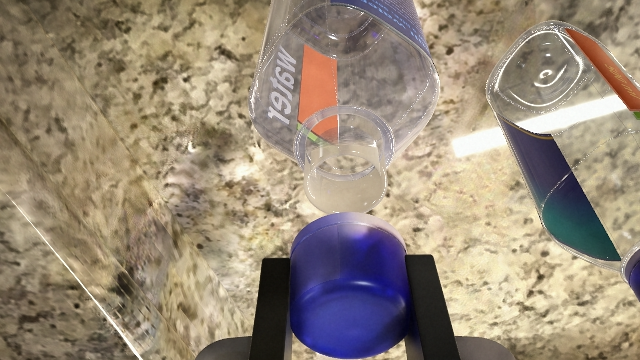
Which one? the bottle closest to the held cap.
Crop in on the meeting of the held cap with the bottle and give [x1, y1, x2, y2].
[200, 20, 500, 320]
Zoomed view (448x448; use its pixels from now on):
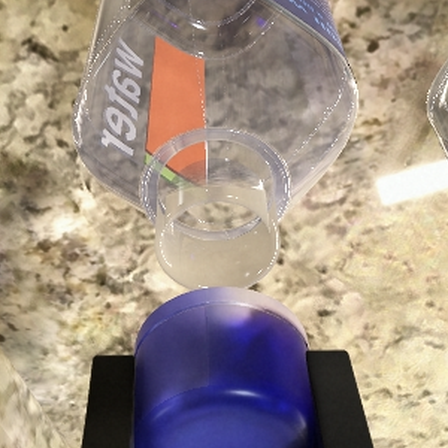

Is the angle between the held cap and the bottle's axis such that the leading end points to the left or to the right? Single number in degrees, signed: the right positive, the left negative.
-0.6

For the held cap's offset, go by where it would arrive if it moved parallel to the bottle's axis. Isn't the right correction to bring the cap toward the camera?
Yes

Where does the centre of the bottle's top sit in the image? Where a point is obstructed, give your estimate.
(217, 246)

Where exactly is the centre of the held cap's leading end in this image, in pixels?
(221, 351)

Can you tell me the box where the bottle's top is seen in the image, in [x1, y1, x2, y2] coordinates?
[153, 194, 279, 293]

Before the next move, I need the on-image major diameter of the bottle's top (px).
126 px

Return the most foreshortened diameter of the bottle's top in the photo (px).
99 px

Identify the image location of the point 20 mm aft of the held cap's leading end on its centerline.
(225, 440)

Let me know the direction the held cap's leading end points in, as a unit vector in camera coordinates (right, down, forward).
[0.00, -0.60, 0.80]

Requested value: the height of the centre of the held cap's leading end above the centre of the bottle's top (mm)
26.9 mm

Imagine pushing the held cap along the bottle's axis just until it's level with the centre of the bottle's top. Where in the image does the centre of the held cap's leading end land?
(217, 257)

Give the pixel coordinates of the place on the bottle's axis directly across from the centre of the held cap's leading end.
(220, 340)
